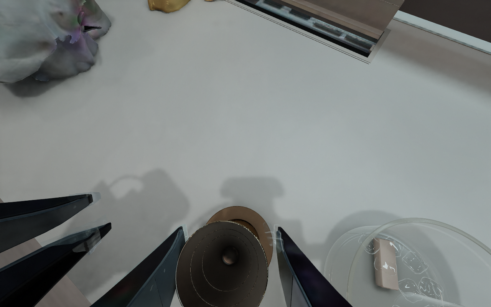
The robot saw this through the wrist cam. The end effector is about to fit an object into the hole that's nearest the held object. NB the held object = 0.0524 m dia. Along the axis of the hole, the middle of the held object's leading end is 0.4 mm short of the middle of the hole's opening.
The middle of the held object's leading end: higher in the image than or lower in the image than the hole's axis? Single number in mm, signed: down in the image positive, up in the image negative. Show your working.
Leading end at (236, 245), hole at (236, 244)
Gap along the axis ≈ 0.4 mm
Pushed straight in, it lands at (236, 245)
Its miss has a component of 0.8 px down in the image
Scale that way ≈ 1.01 px/mm
Offset = 0.8 / 1.01 = 0.8 mm
Answer: +0.8

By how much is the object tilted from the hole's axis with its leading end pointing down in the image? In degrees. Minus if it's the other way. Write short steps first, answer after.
Leading end at (236, 245)
50 mm back along its center line: (233, 250)
If it were straight, that would be at (232, 250)
The difference has a component of 0.3 px up in the image
At about 1.33 px/mm, that's 0.3 / 1.33 = 0.2 mm
Its tail end leans asin(0.2 / 50) = 0° that way
Answer: 0
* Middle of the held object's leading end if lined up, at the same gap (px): (236, 244)
